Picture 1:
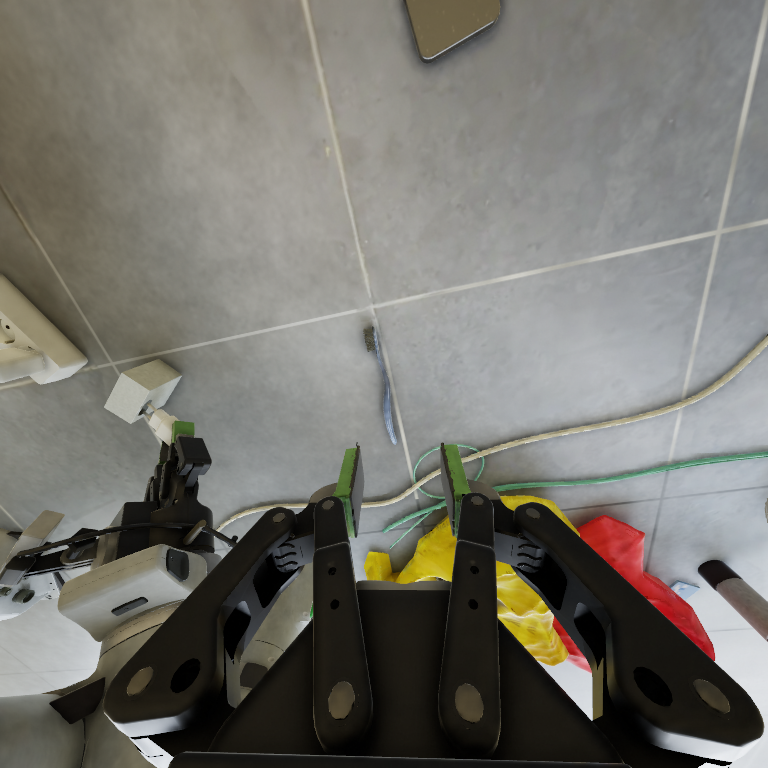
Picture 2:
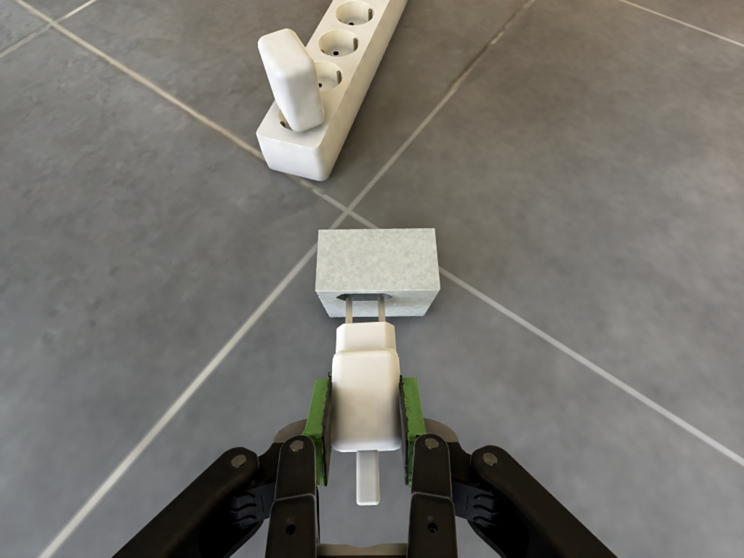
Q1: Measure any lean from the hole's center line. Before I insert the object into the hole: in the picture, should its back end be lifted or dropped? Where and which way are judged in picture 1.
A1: Lifted

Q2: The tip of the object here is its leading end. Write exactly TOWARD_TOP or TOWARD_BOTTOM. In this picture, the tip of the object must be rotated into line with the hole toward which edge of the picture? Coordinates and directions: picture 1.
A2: TOWARD_BOTTOM

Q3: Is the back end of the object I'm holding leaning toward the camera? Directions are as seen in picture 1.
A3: Yes.

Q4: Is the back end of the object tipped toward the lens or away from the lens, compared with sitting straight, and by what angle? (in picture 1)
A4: Toward the lens, 8°

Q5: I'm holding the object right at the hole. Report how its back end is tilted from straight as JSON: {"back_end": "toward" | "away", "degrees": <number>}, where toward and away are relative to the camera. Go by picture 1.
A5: {"back_end": "toward", "degrees": 8}

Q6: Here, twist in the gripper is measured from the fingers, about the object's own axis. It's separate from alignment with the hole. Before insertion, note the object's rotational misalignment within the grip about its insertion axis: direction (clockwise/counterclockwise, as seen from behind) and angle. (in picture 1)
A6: Counterclockwise, 3°

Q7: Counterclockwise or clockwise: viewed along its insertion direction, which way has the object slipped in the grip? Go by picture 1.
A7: It has slipped counterclockwise in the grip.
